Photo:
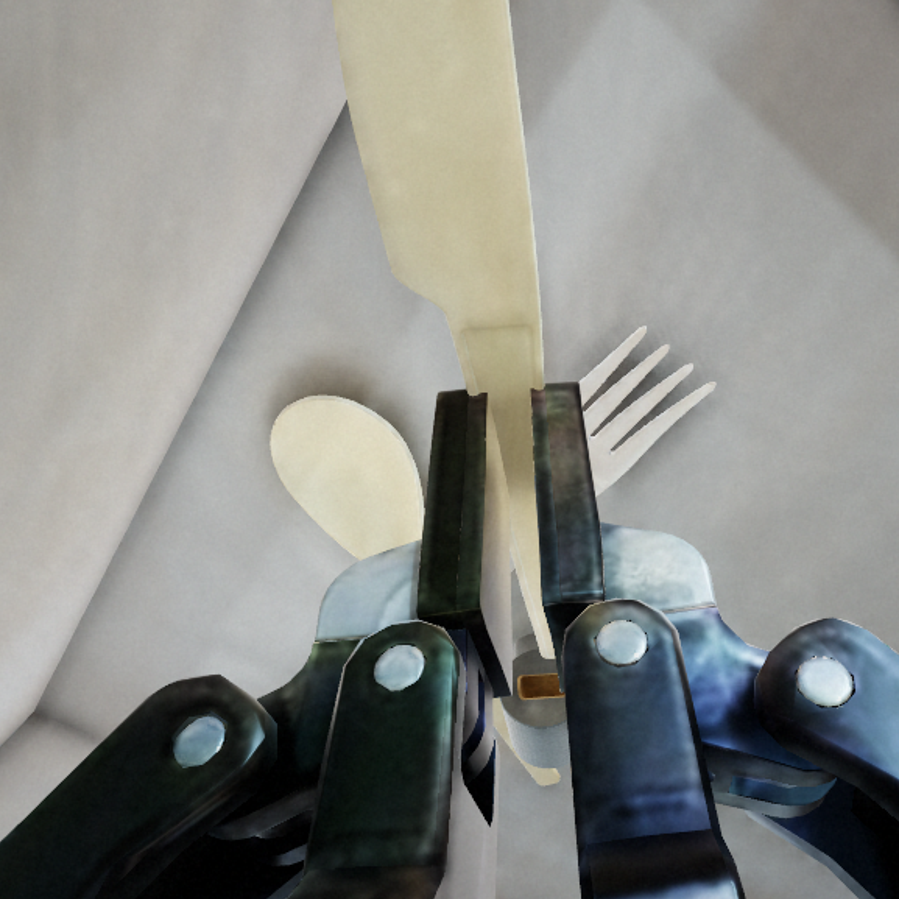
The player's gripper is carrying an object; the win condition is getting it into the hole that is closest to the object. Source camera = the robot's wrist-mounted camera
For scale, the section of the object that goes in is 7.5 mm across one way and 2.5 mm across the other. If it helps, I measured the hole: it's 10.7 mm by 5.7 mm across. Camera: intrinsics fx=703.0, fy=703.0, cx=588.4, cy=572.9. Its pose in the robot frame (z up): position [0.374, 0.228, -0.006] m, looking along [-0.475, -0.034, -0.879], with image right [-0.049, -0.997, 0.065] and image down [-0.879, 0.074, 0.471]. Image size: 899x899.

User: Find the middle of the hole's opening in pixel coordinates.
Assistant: [542, 686]

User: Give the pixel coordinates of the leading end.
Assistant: [556, 654]

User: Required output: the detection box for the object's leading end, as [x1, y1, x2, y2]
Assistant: [540, 647, 572, 660]

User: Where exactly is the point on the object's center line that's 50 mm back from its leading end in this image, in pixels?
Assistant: [530, 507]

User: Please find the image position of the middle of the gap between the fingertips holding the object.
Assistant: [517, 440]

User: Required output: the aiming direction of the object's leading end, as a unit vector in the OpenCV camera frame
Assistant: [0.05, 0.57, 0.82]

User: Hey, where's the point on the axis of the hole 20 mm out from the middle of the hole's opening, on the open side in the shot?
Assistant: [536, 643]

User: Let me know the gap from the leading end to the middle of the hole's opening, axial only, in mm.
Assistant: 14 mm

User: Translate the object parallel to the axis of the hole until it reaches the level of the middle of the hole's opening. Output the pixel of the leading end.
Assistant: [559, 683]

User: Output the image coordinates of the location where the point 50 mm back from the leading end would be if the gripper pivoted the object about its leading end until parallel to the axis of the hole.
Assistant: [540, 504]

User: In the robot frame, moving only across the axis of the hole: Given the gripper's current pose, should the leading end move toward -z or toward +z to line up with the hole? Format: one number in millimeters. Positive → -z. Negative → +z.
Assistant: 0

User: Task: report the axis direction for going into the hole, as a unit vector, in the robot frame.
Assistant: [-0.90, 0.00, -0.44]

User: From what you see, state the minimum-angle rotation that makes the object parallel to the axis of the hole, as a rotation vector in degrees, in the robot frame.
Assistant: [1, 0, -2]

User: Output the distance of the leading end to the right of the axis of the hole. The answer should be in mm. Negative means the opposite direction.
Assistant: 4

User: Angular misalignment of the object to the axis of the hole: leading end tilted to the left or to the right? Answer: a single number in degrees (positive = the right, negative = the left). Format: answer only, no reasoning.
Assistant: 2

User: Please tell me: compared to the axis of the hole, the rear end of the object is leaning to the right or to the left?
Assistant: left

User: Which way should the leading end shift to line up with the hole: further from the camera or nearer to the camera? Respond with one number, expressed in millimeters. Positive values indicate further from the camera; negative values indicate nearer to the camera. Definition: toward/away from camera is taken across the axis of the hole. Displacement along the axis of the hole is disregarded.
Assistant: 0

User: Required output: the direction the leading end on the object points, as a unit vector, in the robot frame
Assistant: [-0.90, -0.03, -0.44]

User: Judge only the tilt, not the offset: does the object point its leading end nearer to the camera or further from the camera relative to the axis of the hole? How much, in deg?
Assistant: 0°
